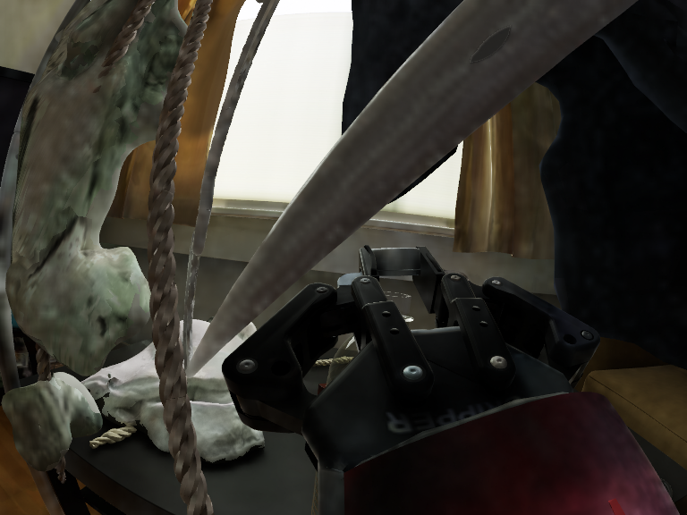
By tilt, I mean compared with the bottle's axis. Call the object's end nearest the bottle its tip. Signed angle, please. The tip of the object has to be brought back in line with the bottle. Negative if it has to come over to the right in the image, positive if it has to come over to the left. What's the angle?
8°
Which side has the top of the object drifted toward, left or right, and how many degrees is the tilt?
Left, 8°
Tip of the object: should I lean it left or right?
Left.
